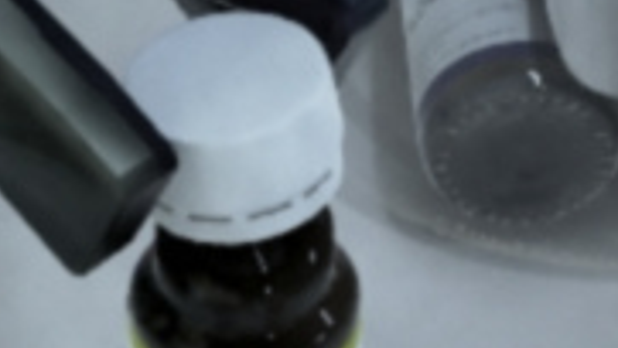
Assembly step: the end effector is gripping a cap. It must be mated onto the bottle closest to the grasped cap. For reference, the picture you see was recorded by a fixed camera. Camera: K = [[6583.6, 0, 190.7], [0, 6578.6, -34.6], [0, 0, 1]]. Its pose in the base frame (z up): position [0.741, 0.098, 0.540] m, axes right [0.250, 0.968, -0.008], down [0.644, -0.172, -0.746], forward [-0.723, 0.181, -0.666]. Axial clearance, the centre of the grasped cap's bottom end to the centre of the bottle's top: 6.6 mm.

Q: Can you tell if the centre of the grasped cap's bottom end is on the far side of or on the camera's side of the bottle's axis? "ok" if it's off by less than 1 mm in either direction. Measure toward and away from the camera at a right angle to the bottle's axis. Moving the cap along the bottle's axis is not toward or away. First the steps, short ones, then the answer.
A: Leading end at [242, 178], bottle at [244, 226]
Gap along the axis ≈ 6.6 mm
Pushed straight on, it lands at [242, 225]
Its miss has a component of 0.5 px away from the camera
Scale that way ≈ 6.83 px/mm
Offset = 0.5 / 6.83 = 0.1 mm
So: ok

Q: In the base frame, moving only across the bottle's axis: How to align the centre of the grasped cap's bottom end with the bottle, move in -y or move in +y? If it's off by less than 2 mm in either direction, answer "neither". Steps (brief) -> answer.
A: Move right ≈ 0.2 mm, along [0.25, 0.97, 0.00]
Move away from the camera ≈ -0.1 mm, along [-0.97, 0.25, 0.00]
y: 0.2 × 0.97 + -0.1 × 0.25 = 0.2 mm
So: neither

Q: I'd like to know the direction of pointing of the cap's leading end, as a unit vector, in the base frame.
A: [0.11, 0.11, -0.99]

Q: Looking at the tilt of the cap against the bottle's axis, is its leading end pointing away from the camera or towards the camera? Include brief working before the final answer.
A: If it were straight, the cap would be seen about 46° from end-on
It's seen about 51° from end-on
Its upper end leans 51 - 46 = 5° away from the camera, so its leading end points towards the camera
So: towards

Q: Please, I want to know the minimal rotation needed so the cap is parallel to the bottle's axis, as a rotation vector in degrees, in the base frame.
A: [-7, 6, 0]

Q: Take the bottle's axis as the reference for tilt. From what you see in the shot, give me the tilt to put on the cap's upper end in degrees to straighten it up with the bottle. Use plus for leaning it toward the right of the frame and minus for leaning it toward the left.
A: 8°

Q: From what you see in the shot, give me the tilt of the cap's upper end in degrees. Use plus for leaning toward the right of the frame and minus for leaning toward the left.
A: -8°

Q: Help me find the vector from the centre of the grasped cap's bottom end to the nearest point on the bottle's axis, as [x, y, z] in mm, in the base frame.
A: [0.1, 0.2, 0.0]

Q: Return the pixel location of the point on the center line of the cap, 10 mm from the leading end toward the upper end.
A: [228, 102]

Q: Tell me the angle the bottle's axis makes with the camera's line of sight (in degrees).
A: 46°

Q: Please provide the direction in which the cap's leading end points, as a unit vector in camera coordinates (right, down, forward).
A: [0.14, 0.78, 0.60]

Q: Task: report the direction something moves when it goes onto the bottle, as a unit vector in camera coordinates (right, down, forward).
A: [0.01, 0.75, 0.67]
